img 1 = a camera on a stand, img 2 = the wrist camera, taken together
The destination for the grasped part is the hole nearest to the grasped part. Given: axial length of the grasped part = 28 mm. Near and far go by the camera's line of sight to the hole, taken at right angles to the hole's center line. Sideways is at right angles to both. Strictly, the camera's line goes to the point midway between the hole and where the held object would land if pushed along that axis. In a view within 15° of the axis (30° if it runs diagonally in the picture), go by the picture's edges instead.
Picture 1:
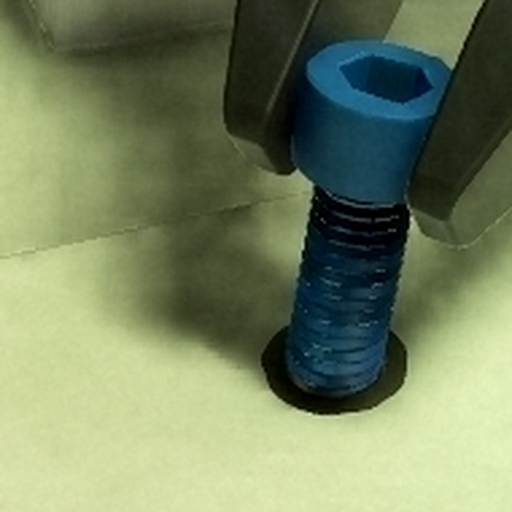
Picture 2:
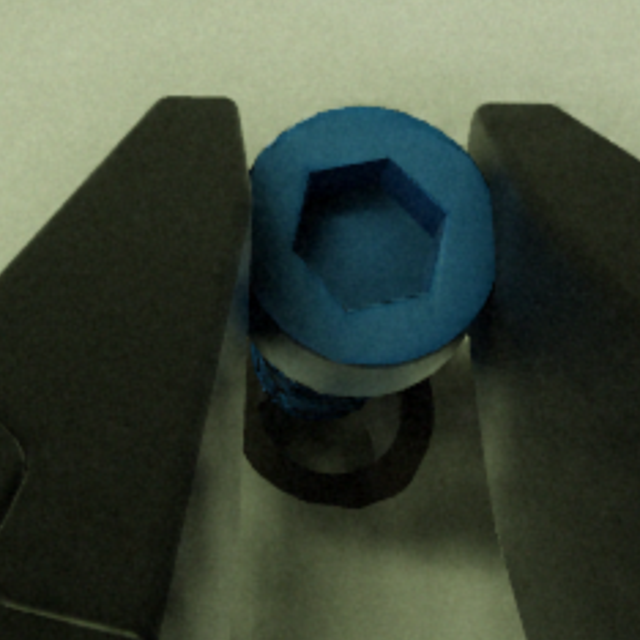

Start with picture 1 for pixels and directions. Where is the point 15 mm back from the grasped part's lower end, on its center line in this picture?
x=360, y=217
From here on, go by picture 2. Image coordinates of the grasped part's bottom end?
x=318, y=350
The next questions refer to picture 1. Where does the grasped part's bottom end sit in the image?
x=332, y=365
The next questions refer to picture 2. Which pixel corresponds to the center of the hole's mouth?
x=329, y=401
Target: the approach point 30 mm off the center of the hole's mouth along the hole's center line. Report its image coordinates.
x=423, y=189
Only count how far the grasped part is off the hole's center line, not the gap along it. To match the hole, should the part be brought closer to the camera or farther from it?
Closer
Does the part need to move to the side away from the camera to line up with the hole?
No
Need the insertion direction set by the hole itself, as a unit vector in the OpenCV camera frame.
[-0.07, 0.55, 0.83]
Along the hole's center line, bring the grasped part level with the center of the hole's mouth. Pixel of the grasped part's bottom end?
x=313, y=362
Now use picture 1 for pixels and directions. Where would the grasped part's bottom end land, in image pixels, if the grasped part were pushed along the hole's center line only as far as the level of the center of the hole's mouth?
x=332, y=382
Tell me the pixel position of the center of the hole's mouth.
x=335, y=361
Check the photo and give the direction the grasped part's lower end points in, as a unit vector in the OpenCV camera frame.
[-0.21, 0.87, 0.44]
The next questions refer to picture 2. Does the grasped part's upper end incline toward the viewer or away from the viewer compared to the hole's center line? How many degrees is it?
10.2° toward
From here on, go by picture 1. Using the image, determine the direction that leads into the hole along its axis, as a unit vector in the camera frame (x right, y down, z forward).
[-0.09, 0.82, 0.56]
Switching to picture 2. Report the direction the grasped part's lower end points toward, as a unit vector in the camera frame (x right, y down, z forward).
[0.00, 0.41, 0.91]
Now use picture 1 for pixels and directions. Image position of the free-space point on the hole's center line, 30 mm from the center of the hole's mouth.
x=342, y=78
